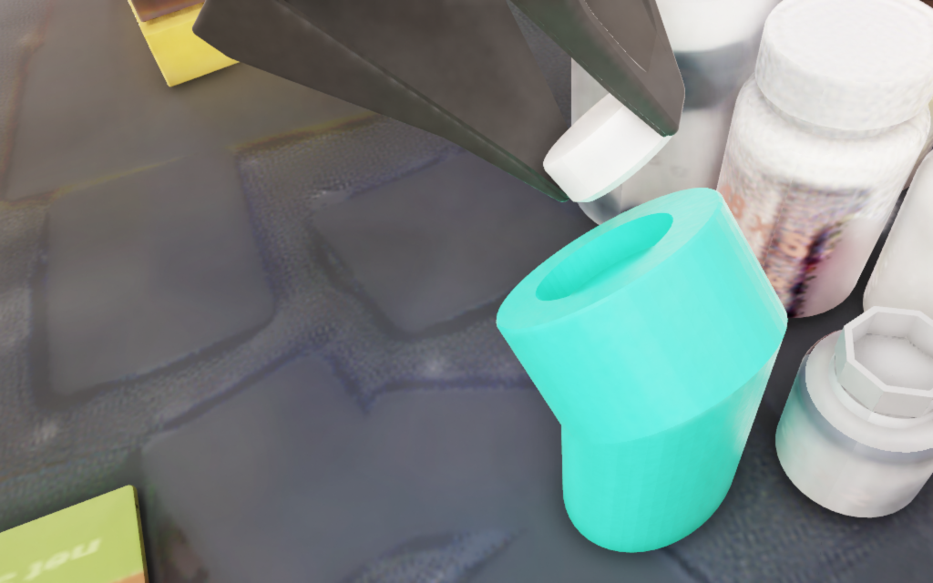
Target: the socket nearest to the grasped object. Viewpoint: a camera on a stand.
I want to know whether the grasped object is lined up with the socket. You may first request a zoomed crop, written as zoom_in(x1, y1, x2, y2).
zoom_in(350, 0, 790, 440)
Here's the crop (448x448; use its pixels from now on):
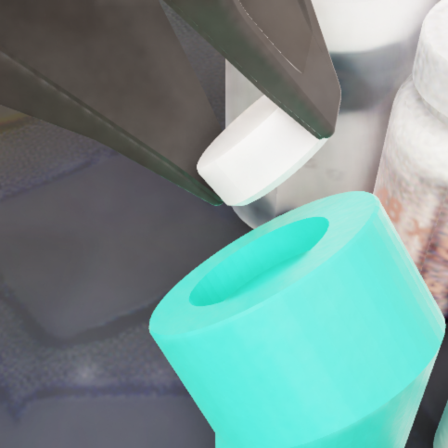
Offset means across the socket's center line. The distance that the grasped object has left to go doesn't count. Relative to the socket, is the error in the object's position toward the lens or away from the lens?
Away from the lens
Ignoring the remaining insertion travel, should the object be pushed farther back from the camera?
No.
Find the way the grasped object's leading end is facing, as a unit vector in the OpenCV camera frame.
[0.68, 0.71, 0.19]
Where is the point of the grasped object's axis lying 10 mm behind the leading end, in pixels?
x=251, y=124
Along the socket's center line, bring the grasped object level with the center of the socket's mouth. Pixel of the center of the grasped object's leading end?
x=313, y=212
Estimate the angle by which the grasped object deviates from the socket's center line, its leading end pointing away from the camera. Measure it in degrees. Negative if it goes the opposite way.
1
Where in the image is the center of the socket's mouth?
x=256, y=260
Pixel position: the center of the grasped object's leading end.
x=284, y=163
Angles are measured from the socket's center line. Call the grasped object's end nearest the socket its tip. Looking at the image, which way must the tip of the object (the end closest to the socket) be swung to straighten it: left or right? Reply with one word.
left
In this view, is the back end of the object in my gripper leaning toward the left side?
Yes
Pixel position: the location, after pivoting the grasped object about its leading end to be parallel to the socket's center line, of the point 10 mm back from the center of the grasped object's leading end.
x=258, y=118
